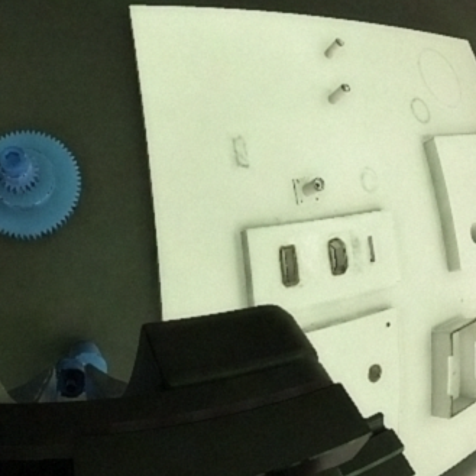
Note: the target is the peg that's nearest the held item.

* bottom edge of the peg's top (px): (88, 387)
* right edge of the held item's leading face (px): (87, 372)

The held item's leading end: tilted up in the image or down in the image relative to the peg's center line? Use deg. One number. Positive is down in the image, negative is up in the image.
-5

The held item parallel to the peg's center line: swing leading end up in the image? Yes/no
no
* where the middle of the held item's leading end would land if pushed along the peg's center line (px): (70, 371)

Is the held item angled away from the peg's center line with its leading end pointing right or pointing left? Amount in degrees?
0°

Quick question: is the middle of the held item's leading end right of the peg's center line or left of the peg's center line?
left

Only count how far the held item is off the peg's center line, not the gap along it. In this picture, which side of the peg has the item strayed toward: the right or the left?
It has strayed toward the left.
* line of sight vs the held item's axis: 16°
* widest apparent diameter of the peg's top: 38 px
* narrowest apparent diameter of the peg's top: 35 px
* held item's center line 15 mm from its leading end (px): (70, 383)
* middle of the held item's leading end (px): (70, 373)

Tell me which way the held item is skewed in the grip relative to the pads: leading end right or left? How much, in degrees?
0°
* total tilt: 5°
